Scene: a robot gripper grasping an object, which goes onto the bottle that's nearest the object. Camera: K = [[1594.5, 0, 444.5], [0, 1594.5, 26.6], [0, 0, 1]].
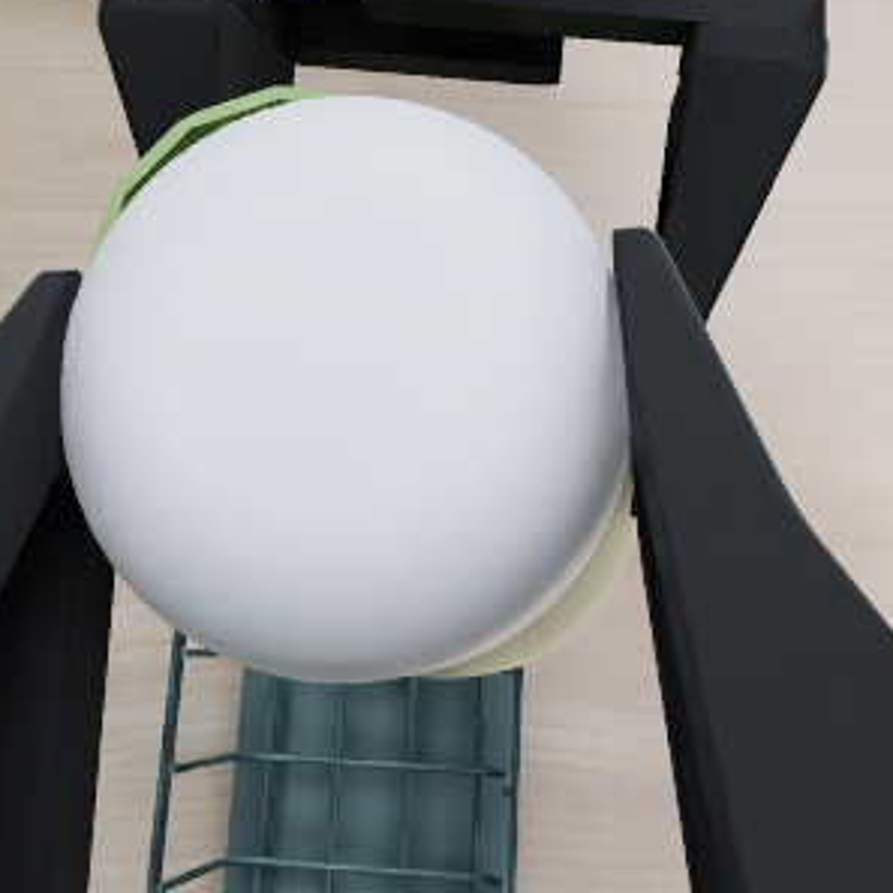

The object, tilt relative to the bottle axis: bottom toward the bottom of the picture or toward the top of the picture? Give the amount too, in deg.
1° up
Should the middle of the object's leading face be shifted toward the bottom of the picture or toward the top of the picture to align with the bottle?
Up
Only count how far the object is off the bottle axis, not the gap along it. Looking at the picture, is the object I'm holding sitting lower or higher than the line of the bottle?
lower
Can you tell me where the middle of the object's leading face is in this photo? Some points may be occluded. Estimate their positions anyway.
(381, 407)
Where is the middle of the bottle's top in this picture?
(280, 275)
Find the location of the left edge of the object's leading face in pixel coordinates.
(136, 410)
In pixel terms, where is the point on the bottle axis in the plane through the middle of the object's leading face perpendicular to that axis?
(269, 263)
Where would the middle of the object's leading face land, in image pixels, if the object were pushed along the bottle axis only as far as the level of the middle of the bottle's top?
(388, 415)
